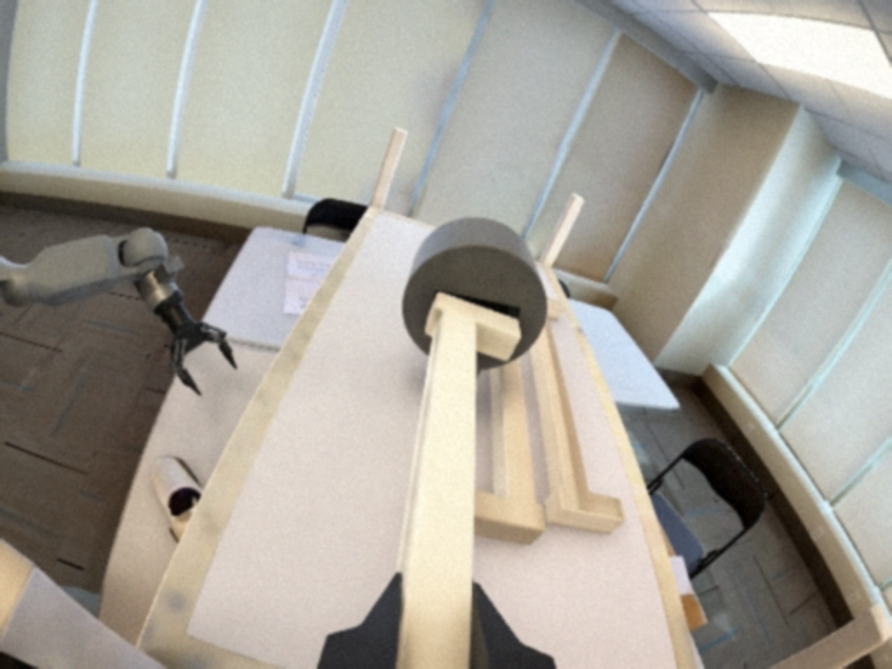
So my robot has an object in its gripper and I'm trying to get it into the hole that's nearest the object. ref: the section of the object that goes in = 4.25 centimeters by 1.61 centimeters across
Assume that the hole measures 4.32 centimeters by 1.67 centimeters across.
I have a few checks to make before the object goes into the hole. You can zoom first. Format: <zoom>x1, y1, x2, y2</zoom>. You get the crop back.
<zoom>260, 220, 650, 610</zoom>
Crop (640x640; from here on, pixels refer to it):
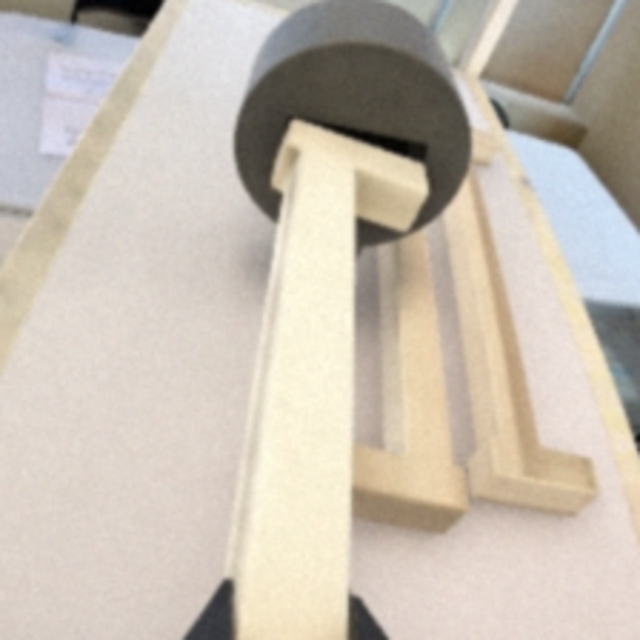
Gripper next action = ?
Roll the object 8° counterclockwise, as seen from its tail end. Move the object 1 mm right and 2 mm towards the camera. Then push it straight in.
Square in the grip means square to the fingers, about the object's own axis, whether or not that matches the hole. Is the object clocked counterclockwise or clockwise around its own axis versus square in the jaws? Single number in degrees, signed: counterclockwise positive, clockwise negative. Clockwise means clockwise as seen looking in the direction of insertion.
-11
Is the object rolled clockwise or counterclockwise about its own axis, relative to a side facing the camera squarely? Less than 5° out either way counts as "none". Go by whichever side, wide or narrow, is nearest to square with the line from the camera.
Clockwise
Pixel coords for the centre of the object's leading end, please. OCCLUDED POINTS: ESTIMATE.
(350, 161)
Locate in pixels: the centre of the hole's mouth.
(353, 153)
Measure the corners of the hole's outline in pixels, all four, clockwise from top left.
(287, 115), (429, 144), (414, 190), (277, 163)
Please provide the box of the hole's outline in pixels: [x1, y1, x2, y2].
[277, 115, 429, 190]
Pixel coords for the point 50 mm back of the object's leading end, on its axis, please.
(347, 269)
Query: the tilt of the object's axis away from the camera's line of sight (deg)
31°
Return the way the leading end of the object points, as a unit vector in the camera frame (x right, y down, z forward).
[0.07, -0.55, 0.84]
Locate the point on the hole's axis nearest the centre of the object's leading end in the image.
(353, 155)
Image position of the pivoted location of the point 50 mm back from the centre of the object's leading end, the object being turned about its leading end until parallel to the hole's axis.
(351, 269)
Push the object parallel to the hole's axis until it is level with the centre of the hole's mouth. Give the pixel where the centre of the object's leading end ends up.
(350, 160)
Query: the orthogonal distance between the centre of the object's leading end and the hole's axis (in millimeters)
3 mm
